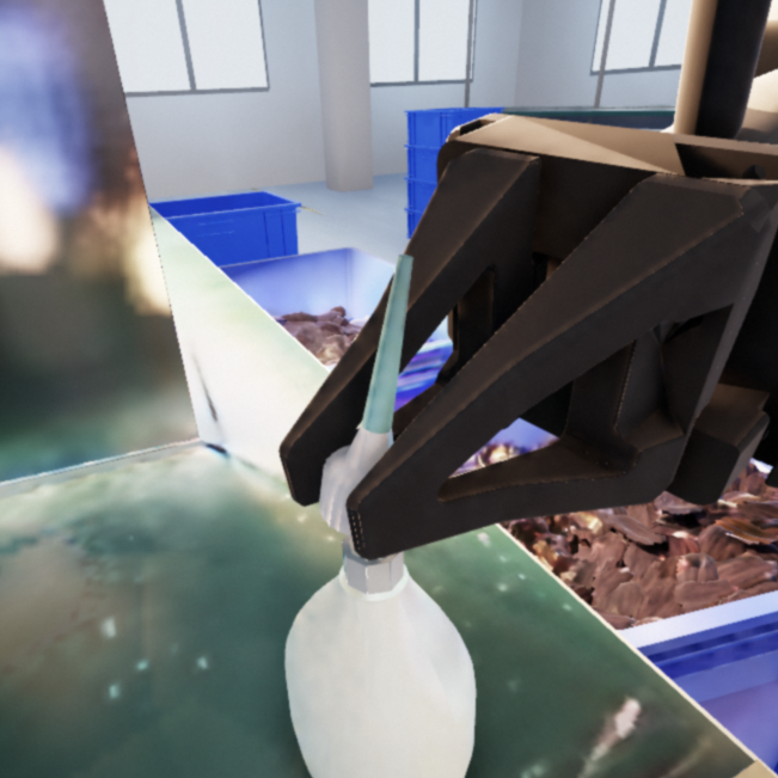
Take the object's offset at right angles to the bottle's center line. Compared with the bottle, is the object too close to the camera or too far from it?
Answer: Too close
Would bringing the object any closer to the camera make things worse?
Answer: Yes
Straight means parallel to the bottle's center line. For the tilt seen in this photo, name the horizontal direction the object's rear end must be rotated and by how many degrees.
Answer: Left, 10°
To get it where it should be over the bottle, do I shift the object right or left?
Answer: right
